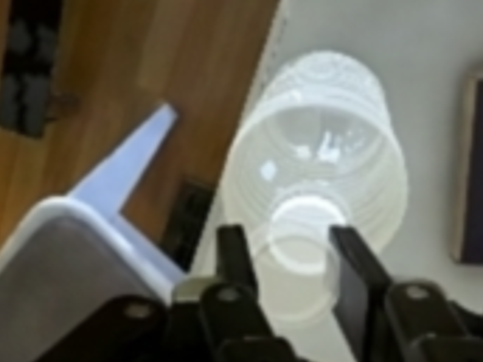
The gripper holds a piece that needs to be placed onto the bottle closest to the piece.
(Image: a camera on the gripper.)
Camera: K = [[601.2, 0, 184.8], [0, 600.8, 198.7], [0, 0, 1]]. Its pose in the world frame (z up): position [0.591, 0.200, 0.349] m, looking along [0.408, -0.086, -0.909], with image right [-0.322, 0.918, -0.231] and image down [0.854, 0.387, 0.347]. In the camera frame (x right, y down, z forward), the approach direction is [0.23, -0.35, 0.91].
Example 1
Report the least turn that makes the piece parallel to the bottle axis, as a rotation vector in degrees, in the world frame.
[10, 15, 0]

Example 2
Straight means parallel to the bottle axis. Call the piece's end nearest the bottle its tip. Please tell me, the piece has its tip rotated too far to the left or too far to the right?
Too far to the left.

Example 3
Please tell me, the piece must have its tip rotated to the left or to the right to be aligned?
To the right.
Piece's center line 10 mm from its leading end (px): (291, 279)
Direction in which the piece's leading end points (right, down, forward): [-0.02, -0.18, 0.98]
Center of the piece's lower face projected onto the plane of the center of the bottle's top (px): (286, 255)
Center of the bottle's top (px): (306, 239)
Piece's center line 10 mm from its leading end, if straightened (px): (281, 285)

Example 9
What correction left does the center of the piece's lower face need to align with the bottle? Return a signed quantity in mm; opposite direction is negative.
-5

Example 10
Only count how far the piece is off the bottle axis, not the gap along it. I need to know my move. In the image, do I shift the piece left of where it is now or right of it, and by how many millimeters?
Right of it, 5 mm
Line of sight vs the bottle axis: 24°

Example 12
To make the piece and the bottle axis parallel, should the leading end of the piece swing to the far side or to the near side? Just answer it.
Near side

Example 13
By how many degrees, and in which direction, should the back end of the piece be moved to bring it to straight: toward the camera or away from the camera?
12°, away from the camera

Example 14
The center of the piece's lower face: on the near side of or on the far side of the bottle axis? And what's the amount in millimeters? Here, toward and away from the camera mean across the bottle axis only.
6 mm to the far side

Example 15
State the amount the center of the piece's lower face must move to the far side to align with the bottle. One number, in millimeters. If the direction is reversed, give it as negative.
-6

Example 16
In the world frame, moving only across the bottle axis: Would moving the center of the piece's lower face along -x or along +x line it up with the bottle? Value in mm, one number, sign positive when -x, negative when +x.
7
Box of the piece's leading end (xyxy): [234, 219, 334, 316]

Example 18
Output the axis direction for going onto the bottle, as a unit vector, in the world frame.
[0.00, 0.00, -1.00]
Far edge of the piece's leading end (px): (280, 316)

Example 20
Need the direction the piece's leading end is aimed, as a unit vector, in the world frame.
[0.25, -0.17, -0.95]
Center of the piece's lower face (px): (284, 268)
